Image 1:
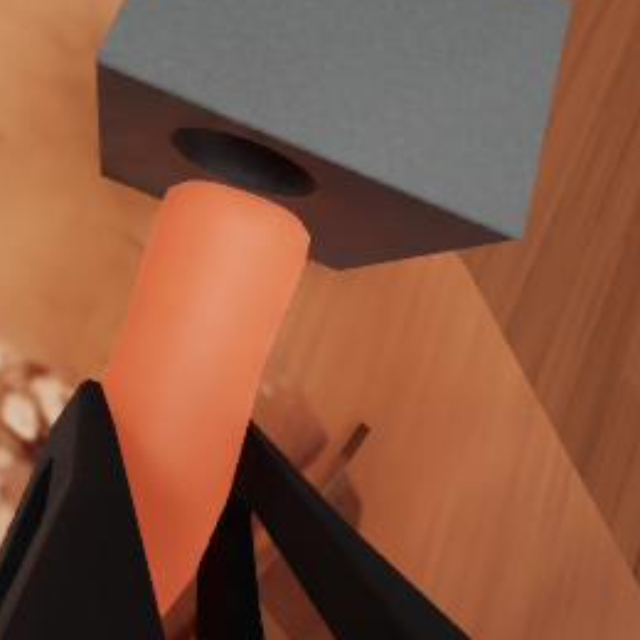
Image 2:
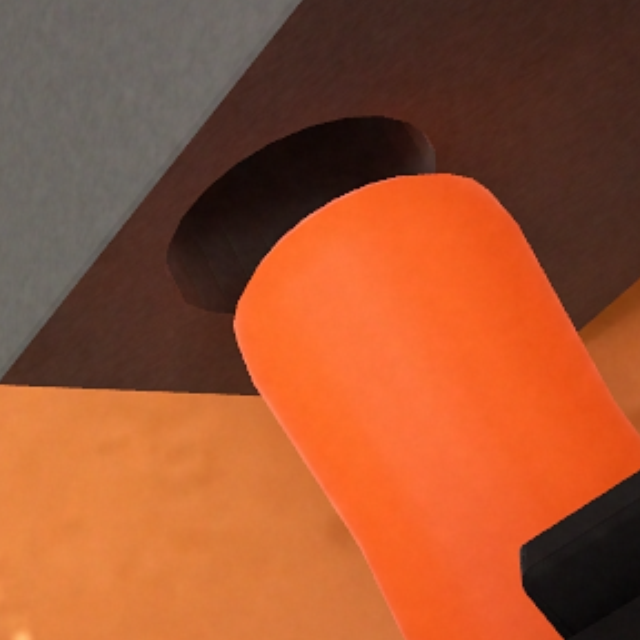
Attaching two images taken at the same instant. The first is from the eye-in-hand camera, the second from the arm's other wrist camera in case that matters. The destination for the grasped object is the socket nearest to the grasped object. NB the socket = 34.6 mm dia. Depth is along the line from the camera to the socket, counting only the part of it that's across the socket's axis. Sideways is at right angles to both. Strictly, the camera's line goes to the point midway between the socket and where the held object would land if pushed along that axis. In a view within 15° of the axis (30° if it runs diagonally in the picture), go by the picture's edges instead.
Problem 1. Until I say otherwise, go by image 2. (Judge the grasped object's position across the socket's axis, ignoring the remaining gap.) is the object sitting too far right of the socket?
yes
